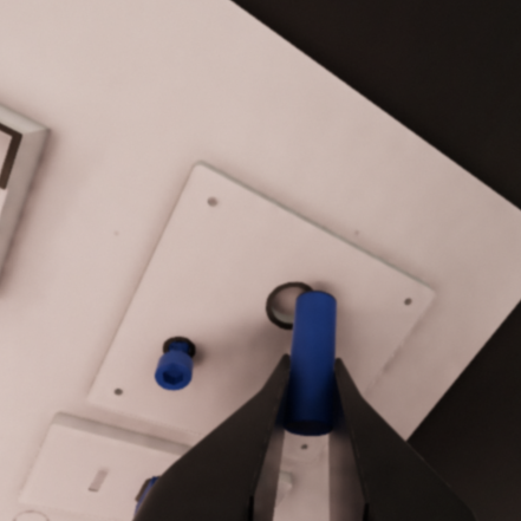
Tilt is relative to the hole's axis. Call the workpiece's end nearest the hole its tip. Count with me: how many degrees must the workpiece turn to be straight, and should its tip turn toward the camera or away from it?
25 degrees, away from the camera.
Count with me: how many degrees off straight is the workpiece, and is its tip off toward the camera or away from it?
25 degrees, toward the camera.
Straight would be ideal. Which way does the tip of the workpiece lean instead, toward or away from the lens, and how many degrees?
Toward the lens, 25°
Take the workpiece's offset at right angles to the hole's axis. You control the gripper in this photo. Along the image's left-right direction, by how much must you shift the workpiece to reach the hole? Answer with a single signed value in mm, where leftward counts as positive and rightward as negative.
+9.6 mm
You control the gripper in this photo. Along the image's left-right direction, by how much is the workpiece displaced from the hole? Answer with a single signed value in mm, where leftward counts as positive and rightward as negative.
-9.6 mm
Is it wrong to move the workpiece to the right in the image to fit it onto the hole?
Yes
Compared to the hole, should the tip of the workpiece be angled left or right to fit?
Left.
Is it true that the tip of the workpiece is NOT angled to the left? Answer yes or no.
yes
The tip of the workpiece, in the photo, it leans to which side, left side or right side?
right
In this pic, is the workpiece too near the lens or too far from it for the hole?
Too near
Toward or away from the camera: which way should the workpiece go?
Away from the camera
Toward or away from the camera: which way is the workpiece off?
Toward the camera
